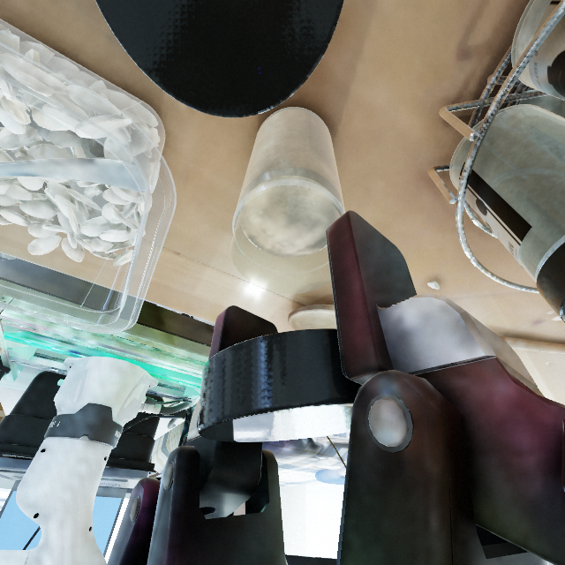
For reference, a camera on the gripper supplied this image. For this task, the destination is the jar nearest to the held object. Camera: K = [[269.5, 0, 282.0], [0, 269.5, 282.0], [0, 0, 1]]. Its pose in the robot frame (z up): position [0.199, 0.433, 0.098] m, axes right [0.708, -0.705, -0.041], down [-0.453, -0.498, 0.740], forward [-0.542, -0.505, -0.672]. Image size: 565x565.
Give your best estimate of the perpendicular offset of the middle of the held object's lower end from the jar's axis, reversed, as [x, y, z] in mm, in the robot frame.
[-2.1, 2.5, 0.0]

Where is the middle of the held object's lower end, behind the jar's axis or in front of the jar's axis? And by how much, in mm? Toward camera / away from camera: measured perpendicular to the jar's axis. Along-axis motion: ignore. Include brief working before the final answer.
Leading end at [297, 369], jar at [288, 257]
Gap along the axis ≈ 39.4 mm
Pushed straight on, it lands at [298, 258]
Its miss has a component of 0.8 px away from the viewer
Scale that way ≈ 2.18 px/mm
Offset = 0.8 / 2.18 = 0.4 mm
Final answer: 0.4 mm behind

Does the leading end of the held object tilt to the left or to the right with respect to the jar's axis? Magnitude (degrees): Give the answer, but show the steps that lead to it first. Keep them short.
Leading end at [297, 369]
10 mm back along its center line: [303, 414]
If it were straight, that would be at [297, 413]
The difference has a component of 5.9 px to the right
At about 4.59 px/mm, that's 5.9 / 4.59 = 1.3 mm
Its rear end leans asin(1.3 / 10) = 7° that way, so its leading end points to the left
Final answer: 7° left

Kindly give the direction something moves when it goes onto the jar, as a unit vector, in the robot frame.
[0.00, 0.00, -1.00]

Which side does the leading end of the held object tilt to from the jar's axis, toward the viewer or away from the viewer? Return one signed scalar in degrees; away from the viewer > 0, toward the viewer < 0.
-7

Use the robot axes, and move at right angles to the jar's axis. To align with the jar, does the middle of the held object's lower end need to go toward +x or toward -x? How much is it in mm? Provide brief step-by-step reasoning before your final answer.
Move to the right ≈ -3.3 mm, along [0.72, -0.70, 0.00]
Move away from the viewer ≈ -0.3 mm, along [-0.70, -0.72, 0.00]
x: -3.3 × 0.72 + -0.3 × -0.7 = -2.2 mm
Final answer: 2.2 mm -x
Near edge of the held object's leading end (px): [303, 328]
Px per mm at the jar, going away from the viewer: 2.2
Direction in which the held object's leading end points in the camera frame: [-0.09, -0.81, 0.58]
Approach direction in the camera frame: [0.04, -0.74, 0.67]
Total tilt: 10°
